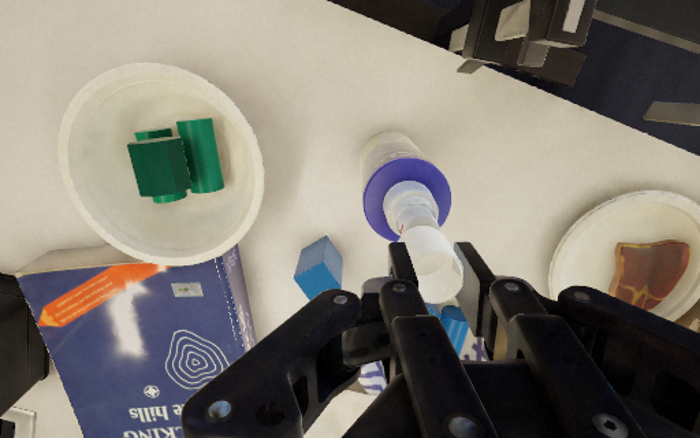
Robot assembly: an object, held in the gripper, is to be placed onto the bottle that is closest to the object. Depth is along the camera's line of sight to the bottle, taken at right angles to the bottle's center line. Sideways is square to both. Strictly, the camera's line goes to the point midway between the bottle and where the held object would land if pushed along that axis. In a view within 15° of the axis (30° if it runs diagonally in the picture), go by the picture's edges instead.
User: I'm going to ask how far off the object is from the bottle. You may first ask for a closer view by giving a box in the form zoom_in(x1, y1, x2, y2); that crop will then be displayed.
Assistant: zoom_in(350, 220, 490, 360)
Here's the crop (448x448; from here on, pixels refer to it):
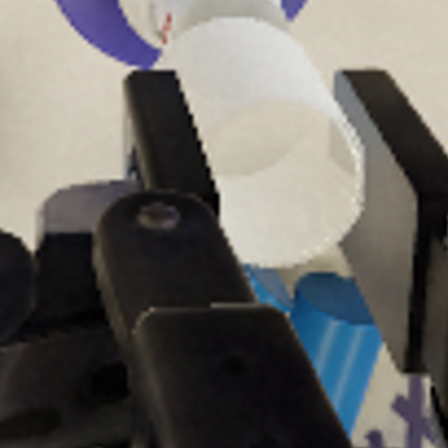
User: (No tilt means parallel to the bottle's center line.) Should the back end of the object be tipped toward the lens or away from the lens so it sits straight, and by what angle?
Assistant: Away from the lens, 4.7°
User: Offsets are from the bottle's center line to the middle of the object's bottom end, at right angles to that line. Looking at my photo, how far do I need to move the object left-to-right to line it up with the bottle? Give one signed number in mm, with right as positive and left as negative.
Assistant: +3 mm
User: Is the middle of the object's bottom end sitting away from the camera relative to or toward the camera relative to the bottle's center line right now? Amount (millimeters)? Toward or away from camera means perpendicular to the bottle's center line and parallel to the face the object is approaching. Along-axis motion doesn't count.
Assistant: away, 7 mm
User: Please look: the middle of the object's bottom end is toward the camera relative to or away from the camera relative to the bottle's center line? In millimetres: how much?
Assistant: away, 7 mm
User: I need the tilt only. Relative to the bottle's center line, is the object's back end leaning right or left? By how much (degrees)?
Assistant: right, 2.8°
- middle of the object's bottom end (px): x=231, y=101
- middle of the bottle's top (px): x=231, y=46
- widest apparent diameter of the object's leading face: 175 px
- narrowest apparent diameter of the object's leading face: 163 px
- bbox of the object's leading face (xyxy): [145, 17, 317, 182]
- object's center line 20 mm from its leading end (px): x=259, y=150
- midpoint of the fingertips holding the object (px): x=249, y=133
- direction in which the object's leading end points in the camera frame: [0.00, -0.23, 0.97]
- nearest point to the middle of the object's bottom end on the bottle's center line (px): x=233, y=51
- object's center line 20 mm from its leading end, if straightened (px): x=256, y=164
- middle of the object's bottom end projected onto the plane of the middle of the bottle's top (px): x=229, y=95
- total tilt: 5.4°
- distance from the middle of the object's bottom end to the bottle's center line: 7 mm
